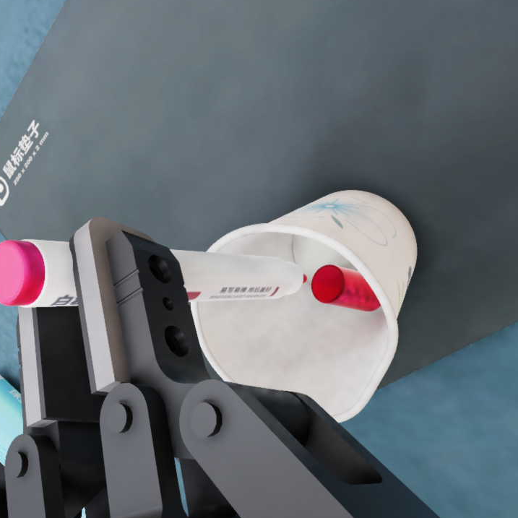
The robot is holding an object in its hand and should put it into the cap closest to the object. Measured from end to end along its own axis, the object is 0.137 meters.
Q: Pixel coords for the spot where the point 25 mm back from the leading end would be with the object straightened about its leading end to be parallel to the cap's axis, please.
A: (260, 268)

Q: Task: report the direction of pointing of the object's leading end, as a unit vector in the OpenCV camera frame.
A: [0.62, 0.00, 0.78]

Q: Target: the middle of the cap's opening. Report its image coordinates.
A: (327, 283)

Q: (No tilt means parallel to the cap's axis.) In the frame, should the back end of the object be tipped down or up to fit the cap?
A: up

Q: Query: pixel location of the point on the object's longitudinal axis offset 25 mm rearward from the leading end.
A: (272, 277)

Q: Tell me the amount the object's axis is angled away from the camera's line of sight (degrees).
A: 25

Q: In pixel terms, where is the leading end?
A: (303, 278)

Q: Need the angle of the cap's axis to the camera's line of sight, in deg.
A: 36

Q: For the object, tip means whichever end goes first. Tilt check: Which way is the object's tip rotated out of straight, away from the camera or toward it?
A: The tip is rotated 14° away from the camera.

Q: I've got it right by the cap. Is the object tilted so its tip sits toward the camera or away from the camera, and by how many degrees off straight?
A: Tip away from the camera, 14°
